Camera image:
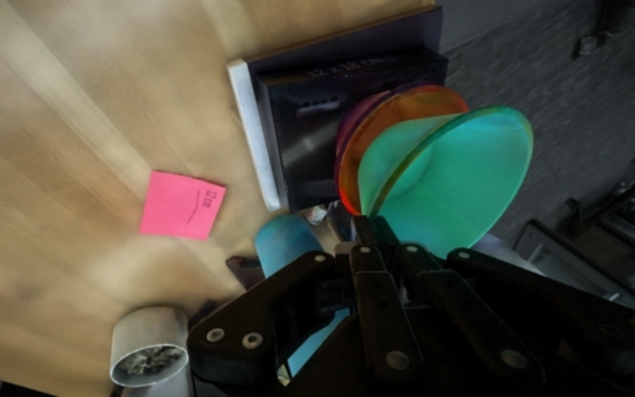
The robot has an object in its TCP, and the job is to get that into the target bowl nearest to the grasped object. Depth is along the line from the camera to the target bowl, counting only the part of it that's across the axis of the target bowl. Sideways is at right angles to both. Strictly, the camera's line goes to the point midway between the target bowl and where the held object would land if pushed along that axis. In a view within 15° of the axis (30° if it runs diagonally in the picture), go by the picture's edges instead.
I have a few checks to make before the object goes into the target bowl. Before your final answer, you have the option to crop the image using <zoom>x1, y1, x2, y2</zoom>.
<zoom>240, 0, 590, 350</zoom>
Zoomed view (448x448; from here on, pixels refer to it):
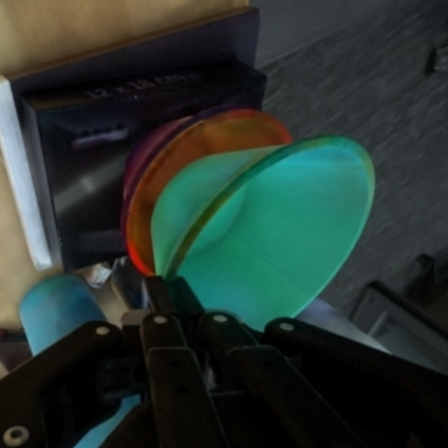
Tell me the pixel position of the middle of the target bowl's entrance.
(214, 208)
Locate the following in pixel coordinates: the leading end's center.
(198, 207)
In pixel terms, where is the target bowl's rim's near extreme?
(163, 163)
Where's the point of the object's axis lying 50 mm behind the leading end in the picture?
(262, 257)
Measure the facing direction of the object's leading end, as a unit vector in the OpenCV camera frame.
[-0.42, -0.55, 0.72]
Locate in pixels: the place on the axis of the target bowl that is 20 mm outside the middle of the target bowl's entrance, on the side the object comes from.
(234, 225)
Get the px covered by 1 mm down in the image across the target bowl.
1.7
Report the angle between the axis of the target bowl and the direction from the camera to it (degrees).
50°
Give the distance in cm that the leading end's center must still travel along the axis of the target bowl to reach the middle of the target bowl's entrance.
1.3 cm
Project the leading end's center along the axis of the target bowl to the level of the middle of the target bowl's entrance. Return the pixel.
(185, 197)
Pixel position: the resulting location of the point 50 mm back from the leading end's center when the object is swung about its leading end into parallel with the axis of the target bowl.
(258, 260)
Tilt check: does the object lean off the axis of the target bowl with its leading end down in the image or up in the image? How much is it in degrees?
Down, 3°
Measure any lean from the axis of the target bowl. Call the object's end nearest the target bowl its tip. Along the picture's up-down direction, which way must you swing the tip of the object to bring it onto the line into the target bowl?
Upward
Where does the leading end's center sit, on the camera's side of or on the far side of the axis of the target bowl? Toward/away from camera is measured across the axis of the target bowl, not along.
Camera's side
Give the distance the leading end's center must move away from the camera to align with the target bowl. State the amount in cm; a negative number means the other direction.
+2.6
